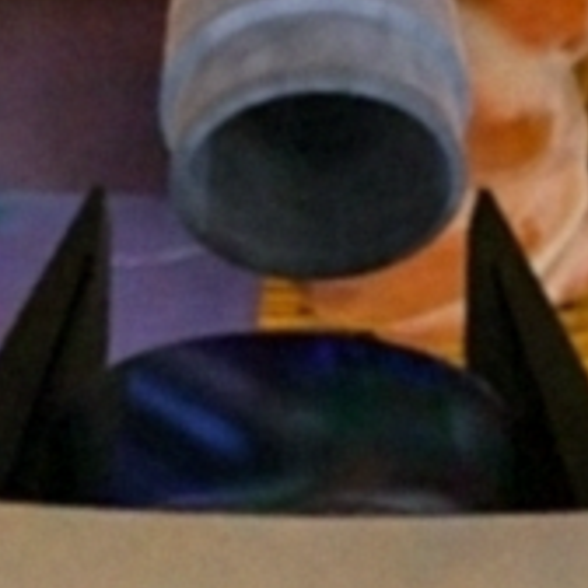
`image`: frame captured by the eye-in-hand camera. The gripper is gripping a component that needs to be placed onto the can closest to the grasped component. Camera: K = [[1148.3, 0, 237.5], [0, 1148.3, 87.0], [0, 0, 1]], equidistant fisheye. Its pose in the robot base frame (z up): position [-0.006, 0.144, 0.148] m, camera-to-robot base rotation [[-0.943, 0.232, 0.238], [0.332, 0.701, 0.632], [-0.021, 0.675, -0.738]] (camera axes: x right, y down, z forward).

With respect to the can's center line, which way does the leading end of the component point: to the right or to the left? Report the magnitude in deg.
1° right

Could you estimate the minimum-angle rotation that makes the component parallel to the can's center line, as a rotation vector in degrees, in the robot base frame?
[4, -2, 0]

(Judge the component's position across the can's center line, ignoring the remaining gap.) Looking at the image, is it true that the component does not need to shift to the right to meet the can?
No

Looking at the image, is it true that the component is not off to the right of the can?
Yes

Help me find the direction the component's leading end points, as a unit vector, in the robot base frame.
[-0.04, -0.07, -1.00]

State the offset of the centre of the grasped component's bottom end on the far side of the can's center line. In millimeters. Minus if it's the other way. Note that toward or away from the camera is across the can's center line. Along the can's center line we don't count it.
-1

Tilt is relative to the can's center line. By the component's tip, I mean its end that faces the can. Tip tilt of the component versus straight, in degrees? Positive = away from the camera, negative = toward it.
-4°

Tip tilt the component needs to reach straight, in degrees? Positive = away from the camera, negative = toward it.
+4°

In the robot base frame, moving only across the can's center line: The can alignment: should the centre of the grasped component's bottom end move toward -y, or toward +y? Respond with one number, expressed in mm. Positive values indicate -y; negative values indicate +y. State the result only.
-2

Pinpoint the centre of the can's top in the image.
(319, 189)

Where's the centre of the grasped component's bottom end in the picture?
(287, 440)

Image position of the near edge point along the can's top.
(317, 77)

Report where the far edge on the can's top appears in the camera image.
(319, 282)

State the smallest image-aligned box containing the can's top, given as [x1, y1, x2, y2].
[168, 78, 468, 281]

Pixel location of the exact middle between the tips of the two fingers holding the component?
(289, 213)

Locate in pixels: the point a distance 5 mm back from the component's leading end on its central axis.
(286, 481)

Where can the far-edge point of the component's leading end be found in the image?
(291, 521)

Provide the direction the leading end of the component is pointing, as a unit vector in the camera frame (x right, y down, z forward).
[0.04, -0.73, 0.68]

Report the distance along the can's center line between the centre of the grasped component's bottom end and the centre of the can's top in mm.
39 mm

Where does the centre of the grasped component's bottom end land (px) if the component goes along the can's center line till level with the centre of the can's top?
(285, 187)

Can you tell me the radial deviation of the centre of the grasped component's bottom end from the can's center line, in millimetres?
5
